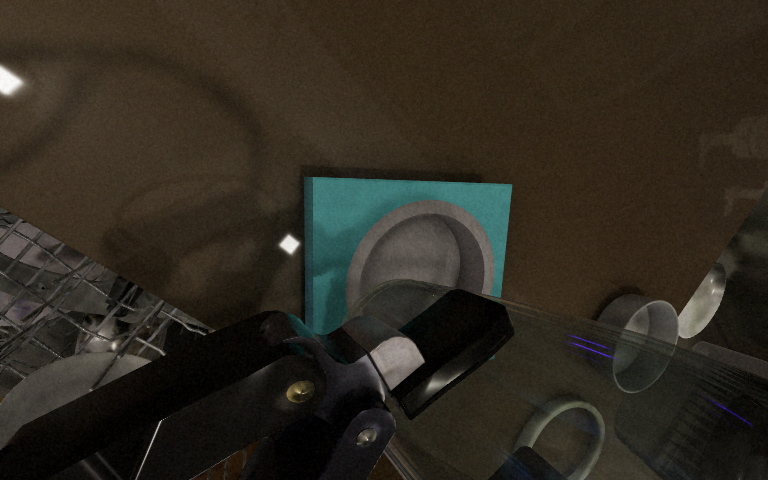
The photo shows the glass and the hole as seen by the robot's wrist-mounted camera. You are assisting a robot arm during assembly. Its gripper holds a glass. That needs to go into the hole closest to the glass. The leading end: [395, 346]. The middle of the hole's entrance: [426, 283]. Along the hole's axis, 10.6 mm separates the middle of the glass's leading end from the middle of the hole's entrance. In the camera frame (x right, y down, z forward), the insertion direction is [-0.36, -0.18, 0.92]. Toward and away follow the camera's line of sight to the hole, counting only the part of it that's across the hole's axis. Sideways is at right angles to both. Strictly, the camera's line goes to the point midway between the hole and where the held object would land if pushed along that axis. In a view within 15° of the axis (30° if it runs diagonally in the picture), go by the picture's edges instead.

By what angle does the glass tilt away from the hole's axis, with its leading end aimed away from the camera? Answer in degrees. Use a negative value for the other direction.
-3
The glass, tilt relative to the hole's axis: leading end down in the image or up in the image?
down
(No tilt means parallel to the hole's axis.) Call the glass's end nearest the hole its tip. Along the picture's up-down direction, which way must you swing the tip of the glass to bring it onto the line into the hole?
Upward
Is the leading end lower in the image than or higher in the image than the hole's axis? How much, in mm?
lower, 33 mm
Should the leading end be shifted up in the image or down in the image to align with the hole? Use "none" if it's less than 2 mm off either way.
up
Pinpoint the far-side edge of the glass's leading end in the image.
[434, 377]
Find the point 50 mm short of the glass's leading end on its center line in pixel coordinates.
[475, 395]
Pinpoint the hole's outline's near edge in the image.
[379, 238]
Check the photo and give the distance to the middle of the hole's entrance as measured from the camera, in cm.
17.1 cm
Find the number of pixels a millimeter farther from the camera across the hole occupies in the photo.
1.7
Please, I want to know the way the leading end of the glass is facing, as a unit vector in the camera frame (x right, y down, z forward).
[-0.52, -0.06, 0.85]
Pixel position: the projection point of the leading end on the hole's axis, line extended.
[437, 290]
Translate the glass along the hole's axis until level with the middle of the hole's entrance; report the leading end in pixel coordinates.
[386, 336]
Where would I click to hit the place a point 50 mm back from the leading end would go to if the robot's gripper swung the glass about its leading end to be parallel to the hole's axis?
[454, 417]
